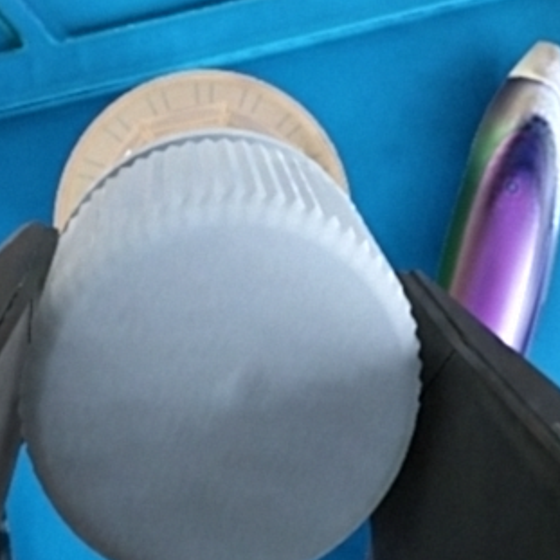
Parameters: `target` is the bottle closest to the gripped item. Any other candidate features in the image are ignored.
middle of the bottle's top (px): (204, 221)
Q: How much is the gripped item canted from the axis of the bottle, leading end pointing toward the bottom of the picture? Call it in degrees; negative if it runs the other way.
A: -16.5
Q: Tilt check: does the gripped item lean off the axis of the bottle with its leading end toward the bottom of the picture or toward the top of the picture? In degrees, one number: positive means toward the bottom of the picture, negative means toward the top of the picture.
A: -16.5
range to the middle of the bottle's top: 10.7 cm
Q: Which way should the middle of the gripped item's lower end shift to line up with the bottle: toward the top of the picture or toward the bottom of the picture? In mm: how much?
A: 6.1 mm up
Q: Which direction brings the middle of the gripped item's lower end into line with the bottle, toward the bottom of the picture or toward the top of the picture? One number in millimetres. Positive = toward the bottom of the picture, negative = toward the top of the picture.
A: -6.1
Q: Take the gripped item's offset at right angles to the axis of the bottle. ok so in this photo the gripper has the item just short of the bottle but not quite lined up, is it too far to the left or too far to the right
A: too far to the right
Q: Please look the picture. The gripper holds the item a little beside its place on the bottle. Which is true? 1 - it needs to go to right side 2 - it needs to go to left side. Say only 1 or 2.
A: 2
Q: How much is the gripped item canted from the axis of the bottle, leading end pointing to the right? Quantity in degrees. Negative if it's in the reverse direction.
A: -2.5
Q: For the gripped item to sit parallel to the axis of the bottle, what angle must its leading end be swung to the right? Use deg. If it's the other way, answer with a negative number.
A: 2.5
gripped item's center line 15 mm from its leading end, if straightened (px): (214, 299)
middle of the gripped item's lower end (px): (213, 284)
